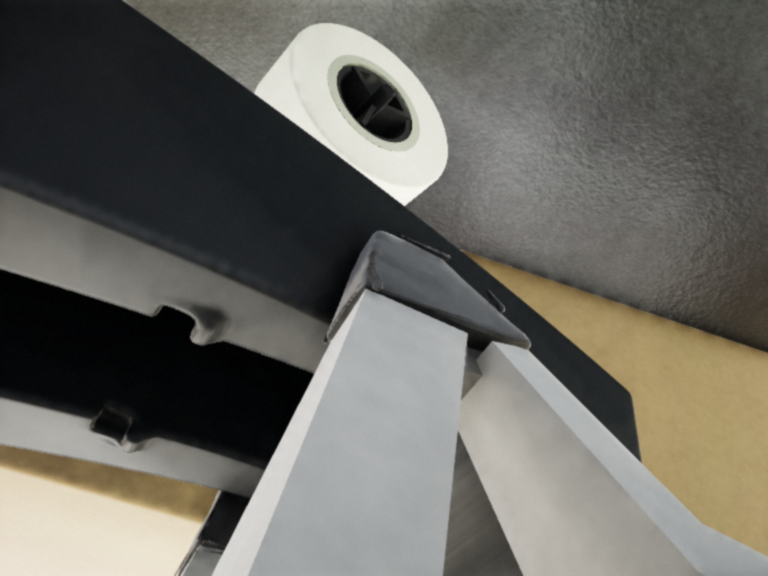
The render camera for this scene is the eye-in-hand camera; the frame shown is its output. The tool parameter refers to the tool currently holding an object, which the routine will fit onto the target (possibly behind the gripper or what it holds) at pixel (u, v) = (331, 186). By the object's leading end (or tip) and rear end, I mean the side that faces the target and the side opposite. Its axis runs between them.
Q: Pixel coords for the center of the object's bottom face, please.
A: (296, 258)
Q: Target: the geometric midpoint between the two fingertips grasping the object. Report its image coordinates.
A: (326, 350)
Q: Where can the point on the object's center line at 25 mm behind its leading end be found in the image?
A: (260, 338)
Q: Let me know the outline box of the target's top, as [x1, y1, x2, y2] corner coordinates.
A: [286, 146, 378, 222]
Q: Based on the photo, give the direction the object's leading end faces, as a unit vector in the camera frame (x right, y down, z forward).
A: [0.15, -0.58, 0.80]
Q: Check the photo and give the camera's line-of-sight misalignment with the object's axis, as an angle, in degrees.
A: 37
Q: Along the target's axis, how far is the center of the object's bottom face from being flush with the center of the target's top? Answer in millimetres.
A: 32.4 mm
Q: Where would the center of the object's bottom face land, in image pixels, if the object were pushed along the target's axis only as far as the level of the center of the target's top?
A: (332, 158)
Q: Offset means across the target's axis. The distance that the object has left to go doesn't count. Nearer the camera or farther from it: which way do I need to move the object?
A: Farther from it.
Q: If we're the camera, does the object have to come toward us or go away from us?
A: away from us
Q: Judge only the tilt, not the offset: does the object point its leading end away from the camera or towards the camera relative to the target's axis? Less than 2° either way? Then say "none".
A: Away
